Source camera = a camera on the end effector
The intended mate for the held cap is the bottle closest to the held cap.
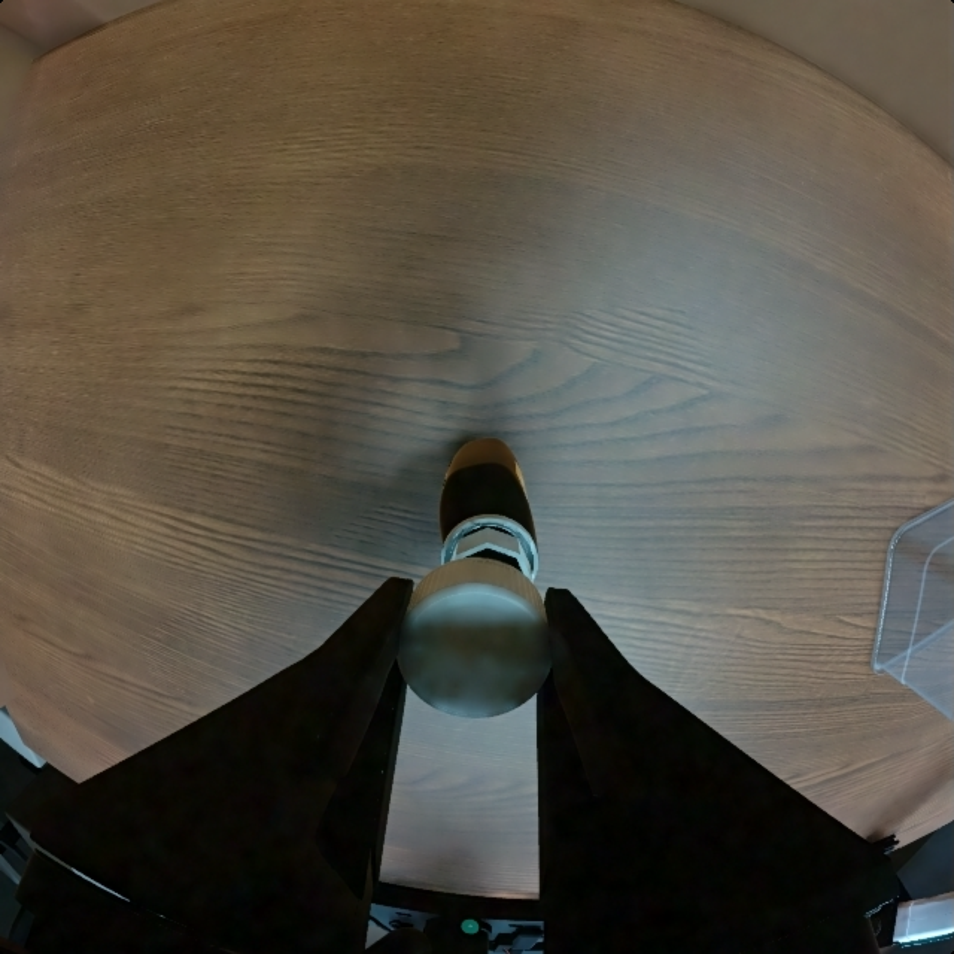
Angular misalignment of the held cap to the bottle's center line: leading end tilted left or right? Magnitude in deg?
0°
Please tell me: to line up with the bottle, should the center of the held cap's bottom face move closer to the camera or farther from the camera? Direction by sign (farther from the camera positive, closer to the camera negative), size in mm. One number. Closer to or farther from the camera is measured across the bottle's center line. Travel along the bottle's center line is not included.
+5.3
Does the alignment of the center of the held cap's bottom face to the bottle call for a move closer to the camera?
no
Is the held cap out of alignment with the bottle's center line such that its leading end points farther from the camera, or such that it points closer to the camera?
farther
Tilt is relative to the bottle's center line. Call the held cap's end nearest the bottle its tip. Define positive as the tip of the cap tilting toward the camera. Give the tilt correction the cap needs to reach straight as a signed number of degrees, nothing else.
7
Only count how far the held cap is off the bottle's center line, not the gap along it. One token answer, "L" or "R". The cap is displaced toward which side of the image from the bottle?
L
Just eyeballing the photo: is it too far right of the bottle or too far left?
It's too far left.
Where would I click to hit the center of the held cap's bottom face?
(476,623)
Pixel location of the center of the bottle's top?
(488,583)
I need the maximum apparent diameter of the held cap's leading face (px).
140 px
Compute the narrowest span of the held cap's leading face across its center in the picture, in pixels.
125 px
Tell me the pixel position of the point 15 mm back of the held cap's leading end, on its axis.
(474,656)
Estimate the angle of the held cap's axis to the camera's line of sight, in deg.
25°
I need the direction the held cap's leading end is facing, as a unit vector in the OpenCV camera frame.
[0.02, -0.11, 0.99]
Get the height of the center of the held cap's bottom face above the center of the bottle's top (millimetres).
30.1 mm
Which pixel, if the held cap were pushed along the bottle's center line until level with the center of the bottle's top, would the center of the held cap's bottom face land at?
(479,566)
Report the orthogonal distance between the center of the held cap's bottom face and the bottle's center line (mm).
5.9 mm
